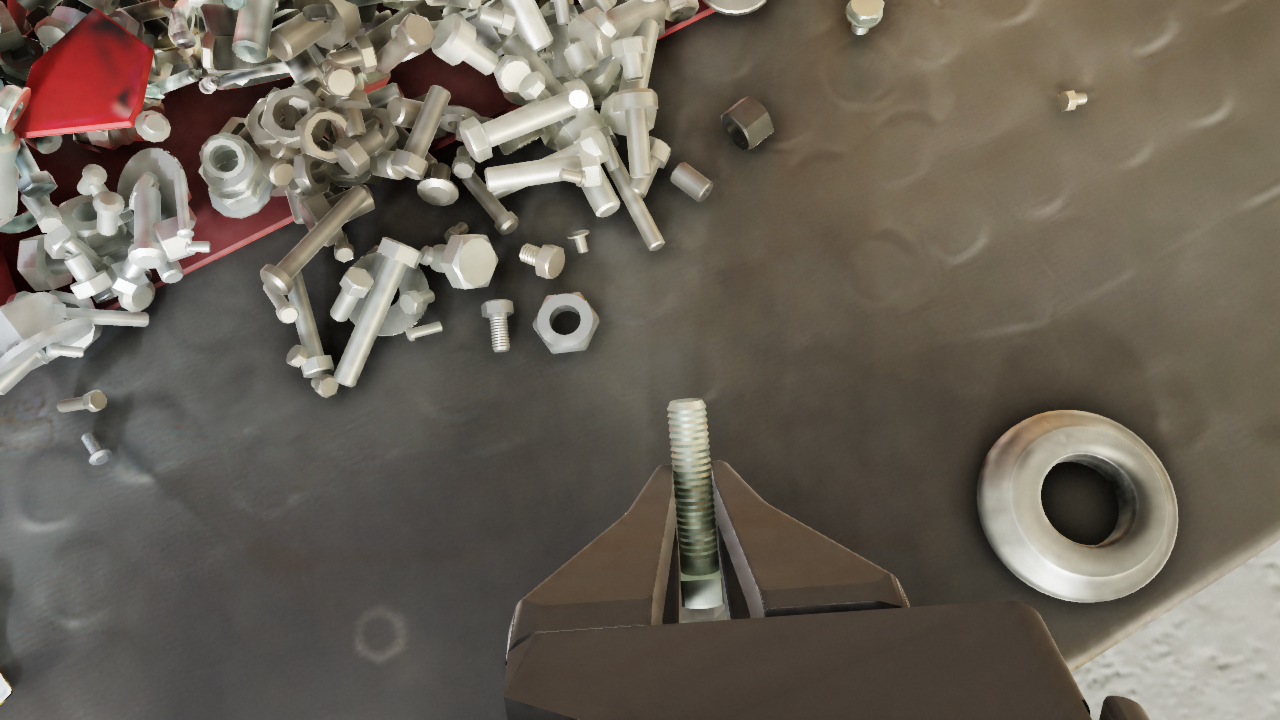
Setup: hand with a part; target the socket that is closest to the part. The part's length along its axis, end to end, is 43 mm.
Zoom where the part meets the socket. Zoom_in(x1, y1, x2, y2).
zoom_in(550, 350, 920, 720)
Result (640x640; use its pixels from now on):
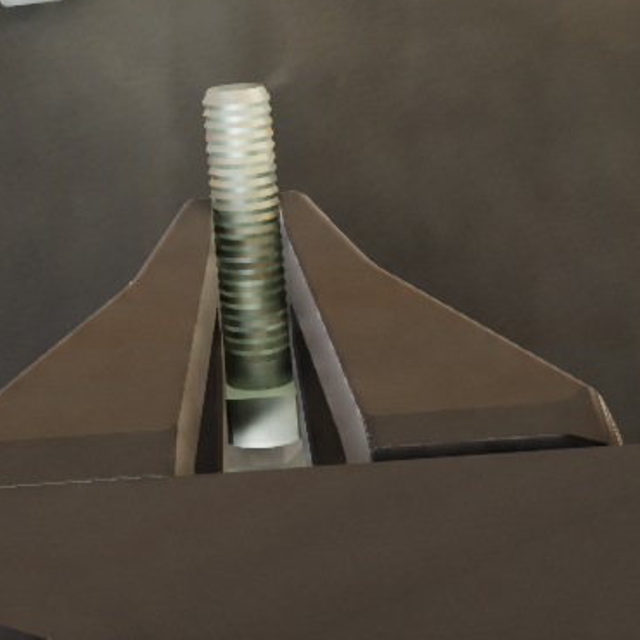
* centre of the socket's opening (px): (248, 437)
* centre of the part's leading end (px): (264, 429)
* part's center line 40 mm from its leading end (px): (237, 111)
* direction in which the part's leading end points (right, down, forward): [0.09, 0.99, 0.07]
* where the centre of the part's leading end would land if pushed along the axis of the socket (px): (265, 450)
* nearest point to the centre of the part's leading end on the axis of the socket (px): (247, 417)
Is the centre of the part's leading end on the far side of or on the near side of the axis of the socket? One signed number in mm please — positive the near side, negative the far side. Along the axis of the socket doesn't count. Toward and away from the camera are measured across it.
+3.6
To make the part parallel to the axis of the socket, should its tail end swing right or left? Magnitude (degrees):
right, 1°
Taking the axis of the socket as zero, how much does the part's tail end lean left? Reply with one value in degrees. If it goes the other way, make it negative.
+1
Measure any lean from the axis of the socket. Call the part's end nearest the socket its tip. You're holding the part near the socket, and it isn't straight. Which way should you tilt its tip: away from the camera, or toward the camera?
away
